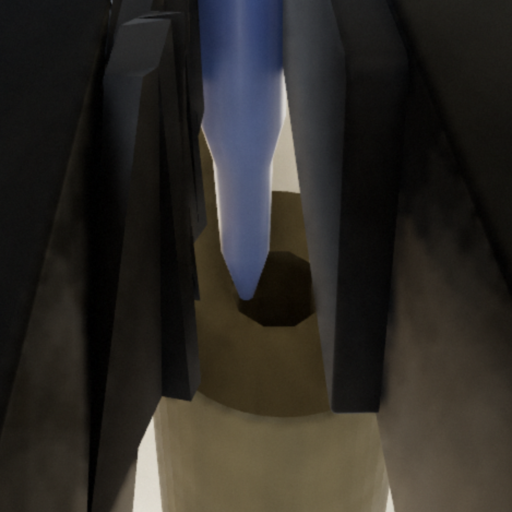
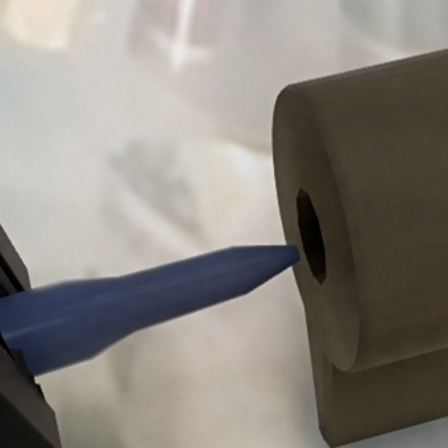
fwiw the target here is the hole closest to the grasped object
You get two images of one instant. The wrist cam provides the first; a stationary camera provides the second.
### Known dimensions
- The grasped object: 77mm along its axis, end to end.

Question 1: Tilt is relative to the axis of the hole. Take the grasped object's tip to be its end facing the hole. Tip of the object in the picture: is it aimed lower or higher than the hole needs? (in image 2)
higher
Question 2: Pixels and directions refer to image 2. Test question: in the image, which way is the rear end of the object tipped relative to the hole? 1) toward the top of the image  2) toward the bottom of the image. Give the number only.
2
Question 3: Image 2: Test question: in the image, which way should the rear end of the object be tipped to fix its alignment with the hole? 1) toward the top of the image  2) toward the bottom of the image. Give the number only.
1
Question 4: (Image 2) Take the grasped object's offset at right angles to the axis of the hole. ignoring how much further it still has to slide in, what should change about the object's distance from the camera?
make it farther
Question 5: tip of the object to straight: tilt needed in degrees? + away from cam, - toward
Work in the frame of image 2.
+3°
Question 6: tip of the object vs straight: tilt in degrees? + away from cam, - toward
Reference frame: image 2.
-3°
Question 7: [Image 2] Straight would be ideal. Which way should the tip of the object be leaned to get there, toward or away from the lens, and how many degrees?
Away from the lens, 3°
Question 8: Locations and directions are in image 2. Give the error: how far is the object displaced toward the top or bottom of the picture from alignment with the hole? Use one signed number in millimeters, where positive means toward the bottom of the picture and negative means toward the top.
+1.4 mm
